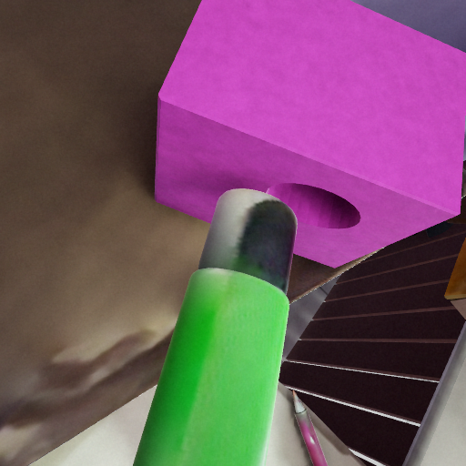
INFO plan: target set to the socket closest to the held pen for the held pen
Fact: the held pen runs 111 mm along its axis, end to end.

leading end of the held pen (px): [259, 206]
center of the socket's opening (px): [312, 207]
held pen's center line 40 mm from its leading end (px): [217, 394]
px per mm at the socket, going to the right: 4.1
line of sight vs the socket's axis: 62 deg
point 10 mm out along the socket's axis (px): [304, 244]
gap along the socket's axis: 7 mm
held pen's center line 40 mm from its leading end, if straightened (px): [206, 391]
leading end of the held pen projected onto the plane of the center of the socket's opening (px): [266, 181]
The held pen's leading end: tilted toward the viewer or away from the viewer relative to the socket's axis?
away
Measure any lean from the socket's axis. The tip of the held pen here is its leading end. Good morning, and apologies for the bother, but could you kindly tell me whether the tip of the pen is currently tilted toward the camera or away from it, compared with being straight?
Away
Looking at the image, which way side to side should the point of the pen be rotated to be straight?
Right
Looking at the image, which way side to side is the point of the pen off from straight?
Left
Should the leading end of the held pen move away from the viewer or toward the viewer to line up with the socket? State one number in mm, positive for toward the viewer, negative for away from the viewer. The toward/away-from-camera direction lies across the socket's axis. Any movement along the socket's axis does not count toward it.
-7
